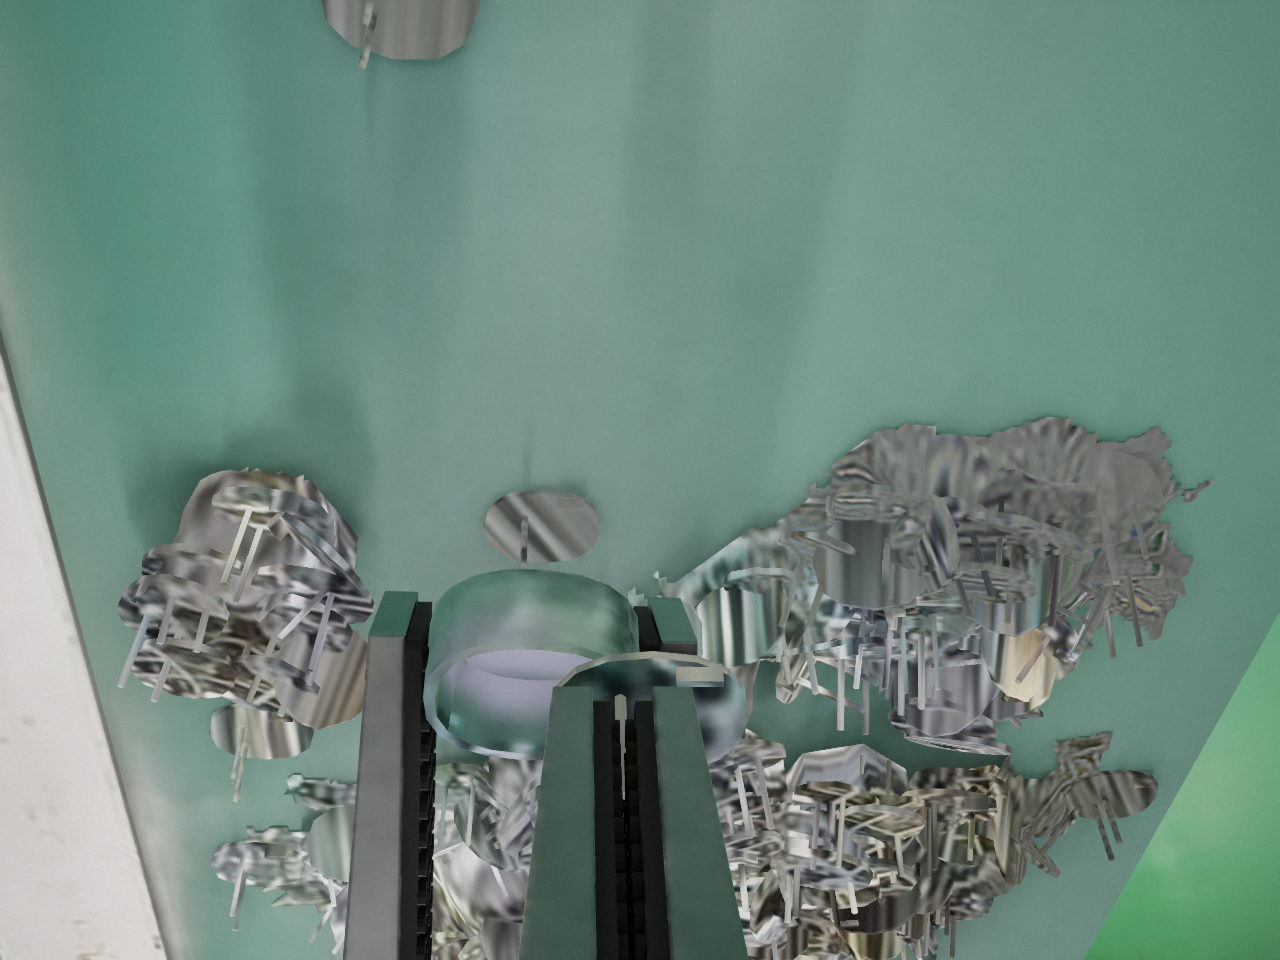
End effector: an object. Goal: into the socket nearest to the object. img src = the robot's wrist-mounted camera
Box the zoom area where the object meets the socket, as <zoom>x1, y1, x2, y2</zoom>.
<zoom>200, 180, 980, 960</zoom>
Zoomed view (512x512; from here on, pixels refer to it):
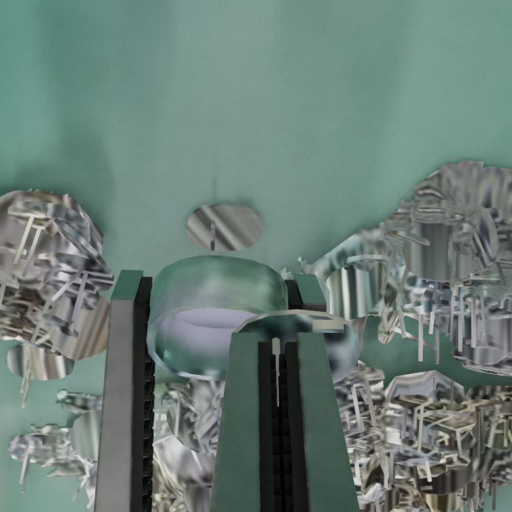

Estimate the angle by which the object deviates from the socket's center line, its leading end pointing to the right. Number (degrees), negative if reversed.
1

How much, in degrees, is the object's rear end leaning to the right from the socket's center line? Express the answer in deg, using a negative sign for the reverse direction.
-1

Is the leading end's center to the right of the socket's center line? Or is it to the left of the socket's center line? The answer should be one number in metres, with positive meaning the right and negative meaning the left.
0.014

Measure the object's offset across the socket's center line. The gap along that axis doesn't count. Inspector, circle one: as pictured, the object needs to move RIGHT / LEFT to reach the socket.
Left

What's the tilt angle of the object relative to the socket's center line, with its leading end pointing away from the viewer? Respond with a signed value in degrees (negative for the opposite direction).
5

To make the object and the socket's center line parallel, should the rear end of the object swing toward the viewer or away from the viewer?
away

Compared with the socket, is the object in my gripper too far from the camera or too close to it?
It's too close to the camera.

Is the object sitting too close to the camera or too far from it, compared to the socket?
Too close
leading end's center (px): (294, 348)
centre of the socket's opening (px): (218, 343)
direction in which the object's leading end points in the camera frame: [-0.03, -0.61, 0.79]
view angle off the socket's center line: 51 degrees
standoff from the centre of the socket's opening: 0.004 m
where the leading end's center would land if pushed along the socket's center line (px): (293, 333)
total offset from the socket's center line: 0.014 m
